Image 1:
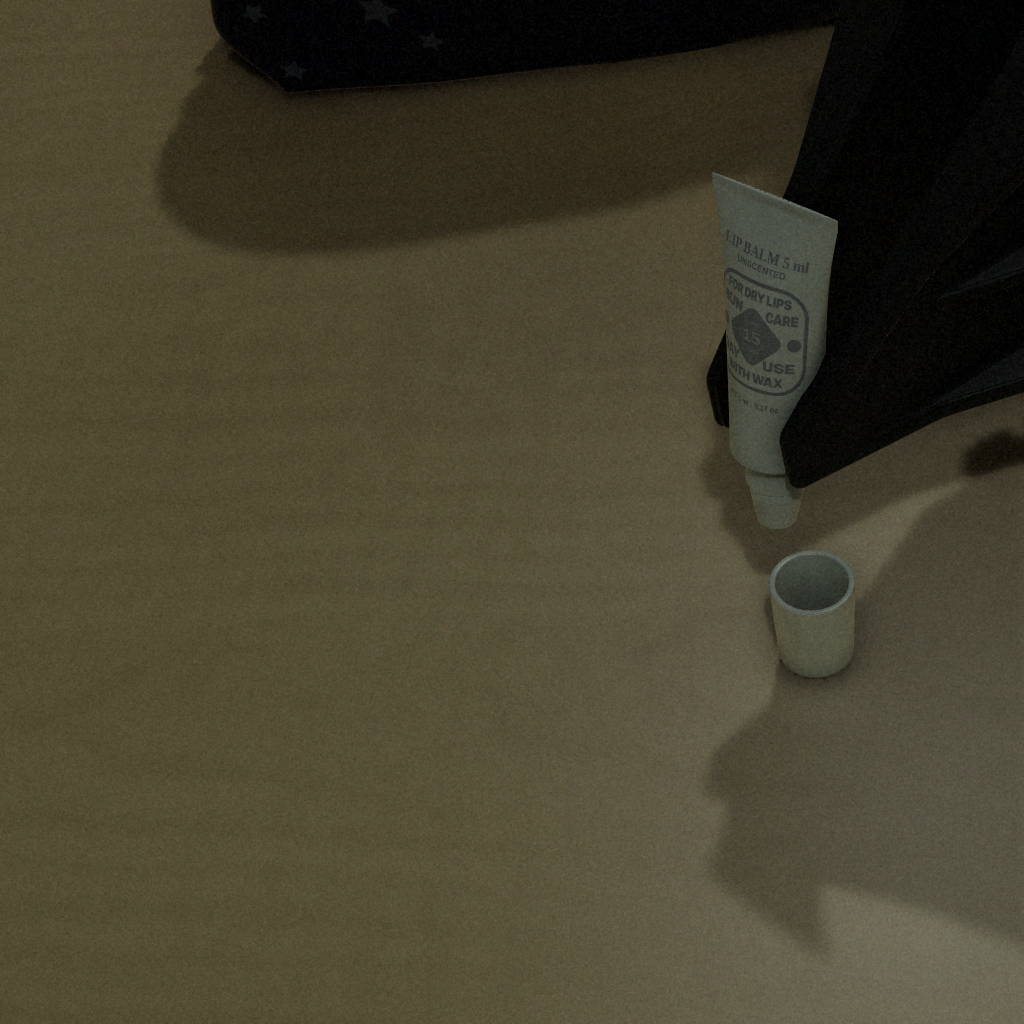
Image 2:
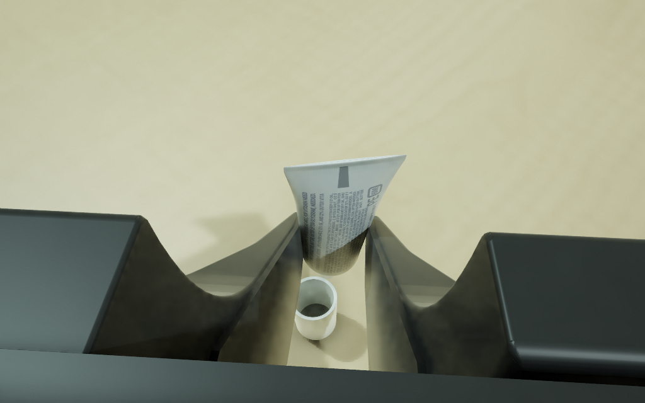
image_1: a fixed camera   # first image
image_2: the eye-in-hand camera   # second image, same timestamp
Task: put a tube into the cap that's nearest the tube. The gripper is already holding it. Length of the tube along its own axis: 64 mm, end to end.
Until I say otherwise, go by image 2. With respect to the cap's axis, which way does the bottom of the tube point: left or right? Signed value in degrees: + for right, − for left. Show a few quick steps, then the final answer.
Bottom at (327,268)
50 mm back along its center line: (339,192)
If it were straight, that would be at (323,165)
The difference has a component of 14.4 px right
At about 4.49 px/mm, that's 14.4 / 4.49 = 3.2 mm
Its tail end leans asin(3.2 / 50) = 4° that way, so its bottom points left
=> -4

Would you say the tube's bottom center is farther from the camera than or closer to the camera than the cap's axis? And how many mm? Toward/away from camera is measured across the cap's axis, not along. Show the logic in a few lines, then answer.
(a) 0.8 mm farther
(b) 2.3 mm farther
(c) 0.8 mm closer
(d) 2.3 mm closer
Image 2: bottom at (327,268), cap at (313,297)
Image 1: bottom at (777,519), cap at (811,582)
Let g be the gap along the axis, d the offset away from image 2's camera, and s the offset to the right in image 2
s ≈ 5.0 mm
In image 2 it looks 8.1 mm out along the axis: 0.42 g + 0.91 d - 0.03 s = 8.1
In image 1 it looks 11.2 mm out along the axis: 0.66 g - 0.52 d + 0.55 s = 11.2
Solving: g = 14.6 mm, d = 2.3 mm
=> b

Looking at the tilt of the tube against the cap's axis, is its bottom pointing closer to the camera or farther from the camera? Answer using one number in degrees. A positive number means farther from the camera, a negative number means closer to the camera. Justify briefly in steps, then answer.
If it were straight, the tube would be seen about 28° from end-on
It's seen about 20° from end-on
Its tail end leans 28 - 20 = 8° closer to the camera, so its bottom points farther from the camera
=> 8

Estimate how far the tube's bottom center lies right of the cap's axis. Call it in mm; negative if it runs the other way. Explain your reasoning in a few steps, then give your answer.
Bottom at (327,268), cap at (313,297)
Gap along the axis ≈ 14.7 mm
Pushed straight in, it lands at (328,290)
Its miss has a component of 15.9 px right
Scale that way ≈ 3.18 px/mm
Offset = 15.9 / 3.18 = 5.0 mm
=> 5.0
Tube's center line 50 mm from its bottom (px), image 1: (775,272)
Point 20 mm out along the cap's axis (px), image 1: (805,504)
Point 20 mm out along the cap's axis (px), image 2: (310,268)
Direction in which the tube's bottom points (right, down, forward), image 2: [-0.05, 0.44, 0.90]
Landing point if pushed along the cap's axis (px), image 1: (782,575)

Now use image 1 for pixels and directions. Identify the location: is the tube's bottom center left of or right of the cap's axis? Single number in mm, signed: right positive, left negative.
-5.1

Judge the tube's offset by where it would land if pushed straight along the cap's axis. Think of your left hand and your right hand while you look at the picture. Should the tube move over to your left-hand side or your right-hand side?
It should move over to the right-hand side.
